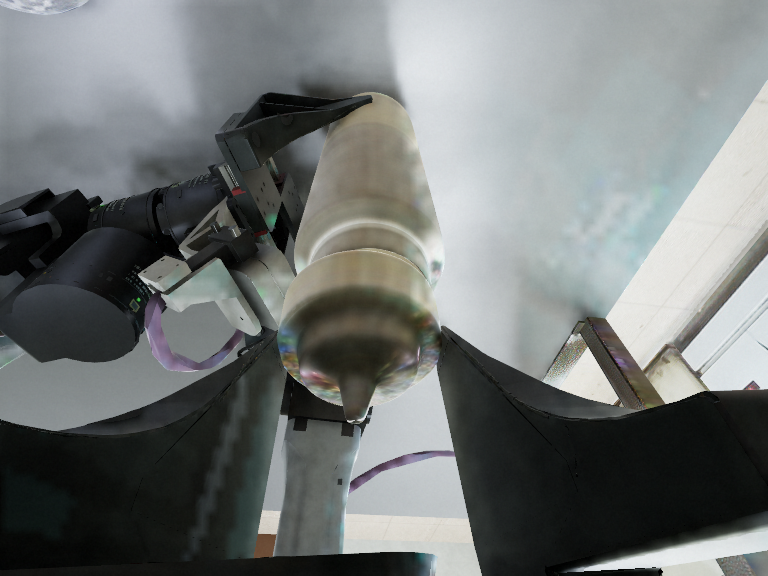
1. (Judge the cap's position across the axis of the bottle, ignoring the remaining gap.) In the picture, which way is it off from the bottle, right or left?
left
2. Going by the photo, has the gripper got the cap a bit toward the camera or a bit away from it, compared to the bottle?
A bit toward the camera, 3 mm.
